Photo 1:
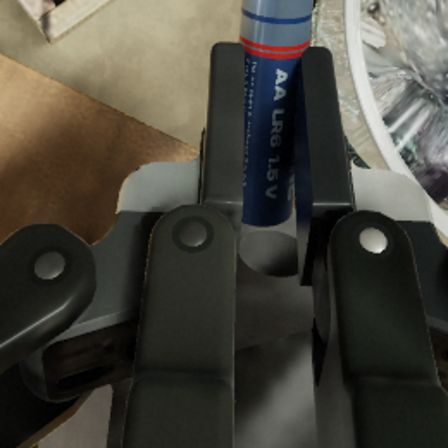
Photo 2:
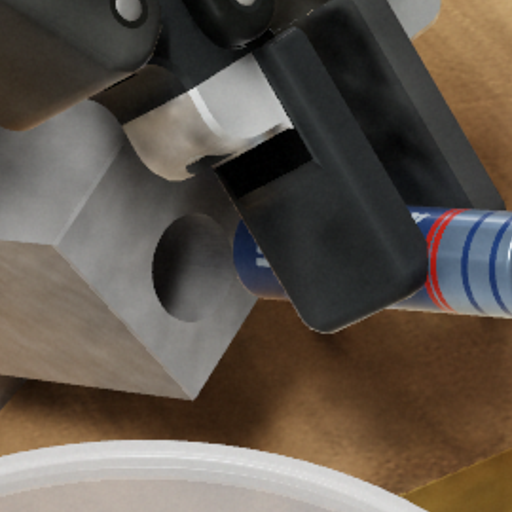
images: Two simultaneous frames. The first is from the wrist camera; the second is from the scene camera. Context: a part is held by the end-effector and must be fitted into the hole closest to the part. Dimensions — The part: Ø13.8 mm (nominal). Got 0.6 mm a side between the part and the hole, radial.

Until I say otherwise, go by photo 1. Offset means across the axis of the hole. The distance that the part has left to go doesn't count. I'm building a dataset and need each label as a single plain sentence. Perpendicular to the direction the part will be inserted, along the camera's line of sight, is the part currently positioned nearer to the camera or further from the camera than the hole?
It is positioned nearer to the camera.

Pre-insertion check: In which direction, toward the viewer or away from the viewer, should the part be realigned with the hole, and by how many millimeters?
Away from the viewer, 2.3 mm

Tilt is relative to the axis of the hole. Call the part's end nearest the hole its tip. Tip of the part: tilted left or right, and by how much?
Right by 4°

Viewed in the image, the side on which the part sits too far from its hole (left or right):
Left
